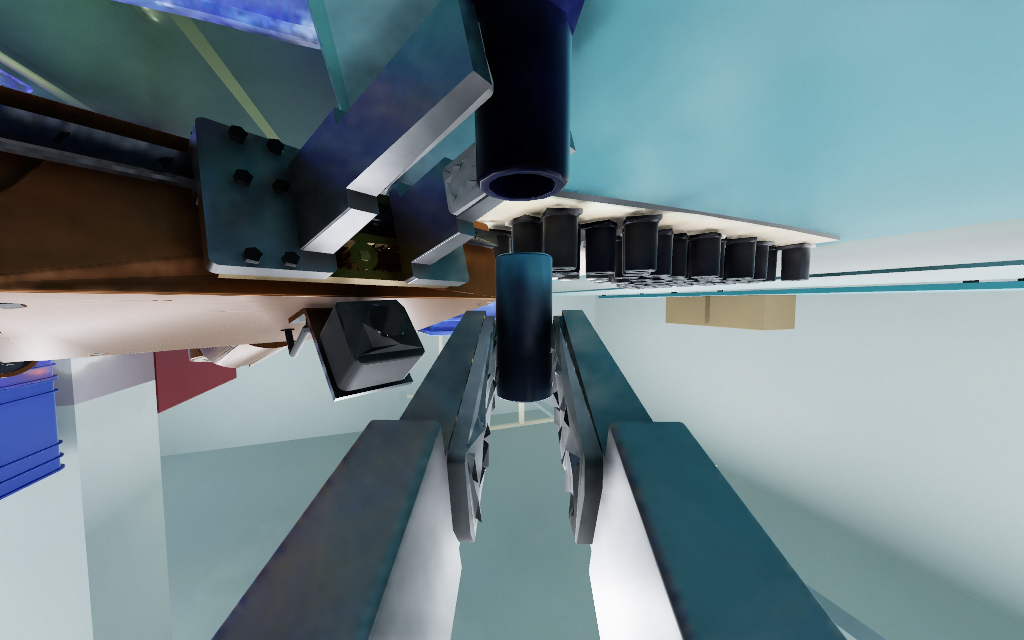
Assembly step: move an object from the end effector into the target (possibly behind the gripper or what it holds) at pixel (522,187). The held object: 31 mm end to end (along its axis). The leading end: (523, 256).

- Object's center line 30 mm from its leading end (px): (524, 390)
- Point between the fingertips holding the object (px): (523, 344)
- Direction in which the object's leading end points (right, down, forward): [0.00, -1.00, -0.04]
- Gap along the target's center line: 13.7 mm
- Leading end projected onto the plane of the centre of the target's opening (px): (523, 193)
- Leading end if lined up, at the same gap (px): (522, 254)
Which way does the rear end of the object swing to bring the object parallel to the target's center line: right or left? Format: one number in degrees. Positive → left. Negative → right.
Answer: 0
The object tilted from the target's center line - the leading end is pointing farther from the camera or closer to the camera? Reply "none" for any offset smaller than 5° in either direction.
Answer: none
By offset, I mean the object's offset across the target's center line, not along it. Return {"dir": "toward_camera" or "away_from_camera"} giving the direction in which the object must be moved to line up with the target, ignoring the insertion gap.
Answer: {"dir": "toward_camera"}
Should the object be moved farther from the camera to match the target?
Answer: No
